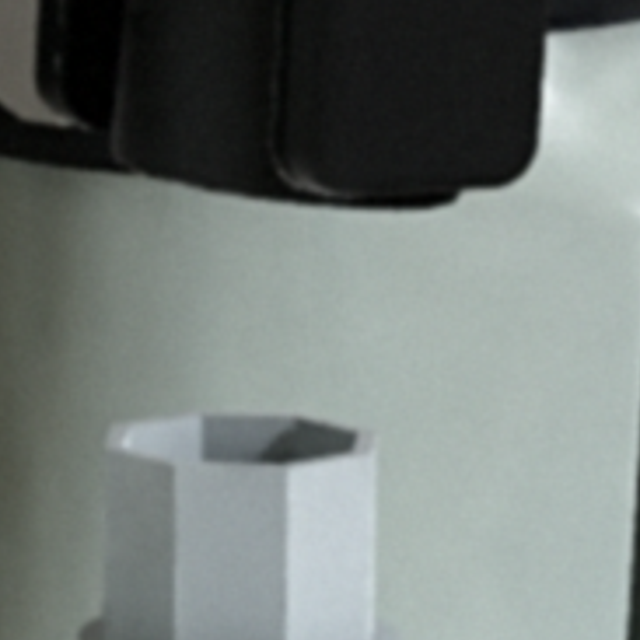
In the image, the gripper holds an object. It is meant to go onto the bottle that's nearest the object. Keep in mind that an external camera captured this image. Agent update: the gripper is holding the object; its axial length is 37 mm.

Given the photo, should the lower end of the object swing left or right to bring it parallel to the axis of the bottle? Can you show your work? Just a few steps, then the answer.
Lower end at (285, 183)
10 mm back along its center line: (300, 55)
If it were straight, that would be at (286, 56)
The difference has a component of 13.6 px right
At about 12.9 px/mm, that's 13.6 / 12.9 = 1.1 mm
Its rear end leans asin(1.1 / 10) = 6° that way, so its lower end points left
=> right
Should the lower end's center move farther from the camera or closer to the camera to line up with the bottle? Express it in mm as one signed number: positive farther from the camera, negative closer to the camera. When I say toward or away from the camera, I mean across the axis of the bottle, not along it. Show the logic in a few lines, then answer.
Lower end at (285, 183), bottle at (240, 439)
Gap along the axis ≈ 21.1 mm
Pushed straight on, it lands at (282, 449)
Its miss has a component of 9.5 px closer to the camera
Scale that way ≈ 2.66 px/mm
Offset = 9.5 / 2.66 = 3.6 mm
=> 3.6
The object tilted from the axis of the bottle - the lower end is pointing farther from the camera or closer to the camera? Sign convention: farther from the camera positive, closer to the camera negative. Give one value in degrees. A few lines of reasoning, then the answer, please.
If it were straight, the object would be seen about 80° from end-on
It's seen about 83° from end-on
Its rear end leans 83 - 80 = 3° farther from the camera, so its lower end points closer to the camera
=> -3
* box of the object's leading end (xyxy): [109, 153, 461, 214]
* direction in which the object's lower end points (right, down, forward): [-0.12, 0.97, 0.22]
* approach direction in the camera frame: [-0.02, 0.96, 0.27]
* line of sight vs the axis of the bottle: 78°
